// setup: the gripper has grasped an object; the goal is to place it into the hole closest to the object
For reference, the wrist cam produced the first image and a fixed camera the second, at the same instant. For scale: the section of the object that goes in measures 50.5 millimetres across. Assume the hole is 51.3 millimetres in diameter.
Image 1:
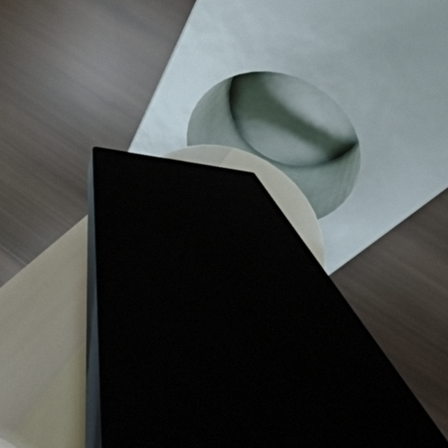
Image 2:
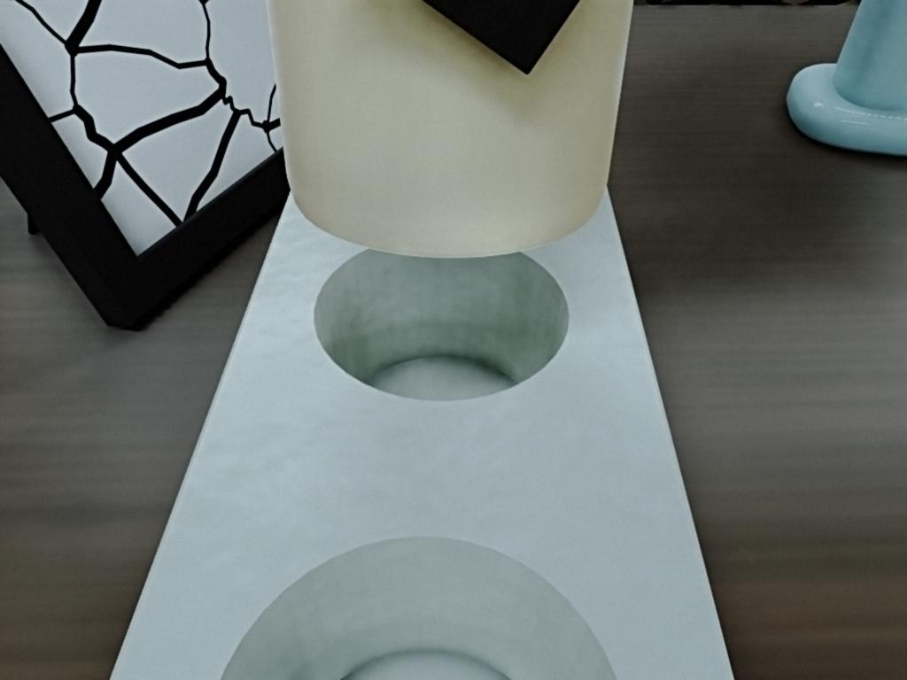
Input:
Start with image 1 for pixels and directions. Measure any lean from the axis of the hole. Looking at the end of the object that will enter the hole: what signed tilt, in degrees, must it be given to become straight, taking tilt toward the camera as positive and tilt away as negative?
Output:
10°
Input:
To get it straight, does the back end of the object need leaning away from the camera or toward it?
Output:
Away from the camera
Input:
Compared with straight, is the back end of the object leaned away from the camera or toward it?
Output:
Toward the camera
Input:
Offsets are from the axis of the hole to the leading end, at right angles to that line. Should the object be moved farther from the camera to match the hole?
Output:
No
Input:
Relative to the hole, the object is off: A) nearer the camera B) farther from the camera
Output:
B
